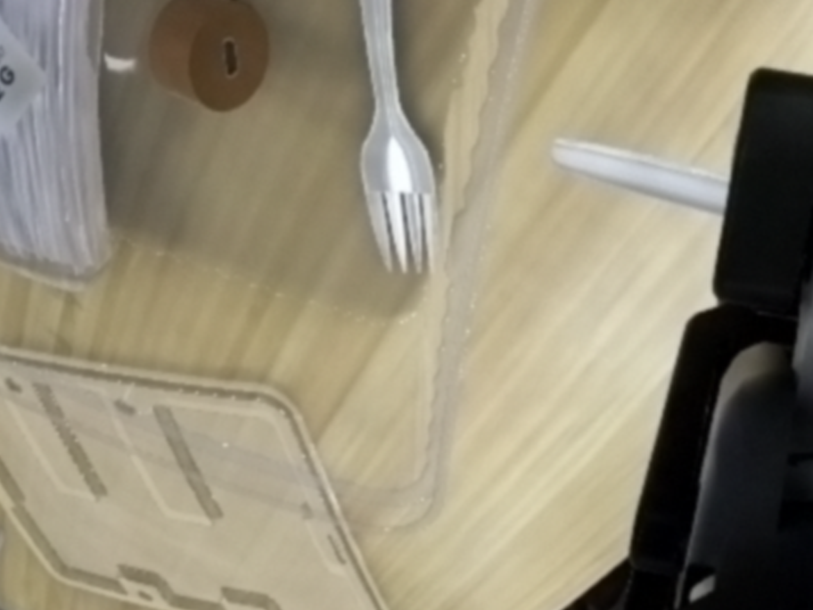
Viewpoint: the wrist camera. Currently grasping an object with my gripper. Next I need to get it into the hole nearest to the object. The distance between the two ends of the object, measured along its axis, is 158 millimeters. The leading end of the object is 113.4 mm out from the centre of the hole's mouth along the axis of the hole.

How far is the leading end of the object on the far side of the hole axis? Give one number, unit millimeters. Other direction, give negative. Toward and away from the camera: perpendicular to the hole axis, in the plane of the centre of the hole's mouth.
2.4
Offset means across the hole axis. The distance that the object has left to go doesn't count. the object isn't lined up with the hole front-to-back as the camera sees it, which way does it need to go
forward, toward the camera
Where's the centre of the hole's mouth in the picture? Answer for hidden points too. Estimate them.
(230, 57)
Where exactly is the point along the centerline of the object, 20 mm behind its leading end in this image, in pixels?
(628, 170)
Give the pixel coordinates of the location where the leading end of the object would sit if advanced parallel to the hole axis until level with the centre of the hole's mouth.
(236, 57)
